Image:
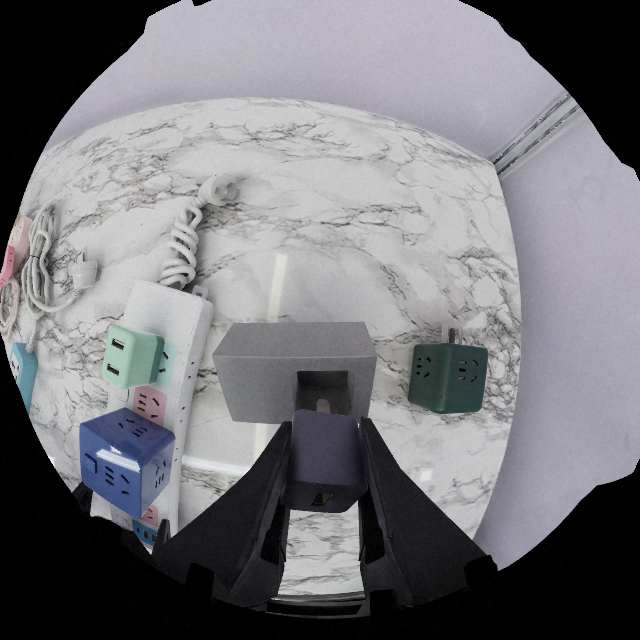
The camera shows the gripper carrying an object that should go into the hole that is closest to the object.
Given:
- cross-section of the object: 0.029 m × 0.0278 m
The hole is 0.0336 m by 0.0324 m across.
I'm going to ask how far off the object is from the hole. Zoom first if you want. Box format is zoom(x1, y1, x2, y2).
zoom(180, 330, 390, 540)
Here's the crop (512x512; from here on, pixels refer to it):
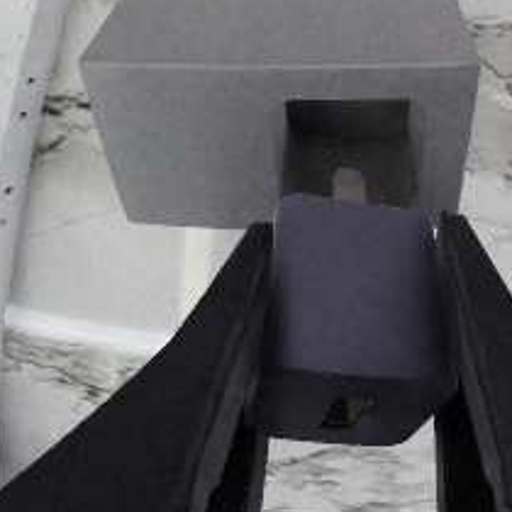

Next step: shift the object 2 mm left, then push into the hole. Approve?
Not yet. That move goes the wrong way. Turn the object 15° counterclockwise, as seen from its rear end. Shift the object 2 mm right. Then push it straight in.

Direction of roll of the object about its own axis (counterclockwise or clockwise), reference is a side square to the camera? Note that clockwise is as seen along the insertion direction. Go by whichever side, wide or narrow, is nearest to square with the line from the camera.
Clockwise

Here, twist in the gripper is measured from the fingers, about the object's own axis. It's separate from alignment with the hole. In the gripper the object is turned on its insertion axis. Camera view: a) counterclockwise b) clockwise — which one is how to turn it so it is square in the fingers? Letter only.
a

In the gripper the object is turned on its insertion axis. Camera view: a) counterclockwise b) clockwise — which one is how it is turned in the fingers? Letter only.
b
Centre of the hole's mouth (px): (349, 160)
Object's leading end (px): (340, 192)
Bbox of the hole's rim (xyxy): [267, 97, 429, 211]
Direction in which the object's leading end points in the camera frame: [-0.01, -0.42, 0.91]
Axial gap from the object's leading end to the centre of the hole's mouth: 9 mm
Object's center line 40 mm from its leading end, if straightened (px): (342, 365)
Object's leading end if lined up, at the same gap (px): (349, 190)
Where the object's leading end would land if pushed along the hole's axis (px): (340, 163)
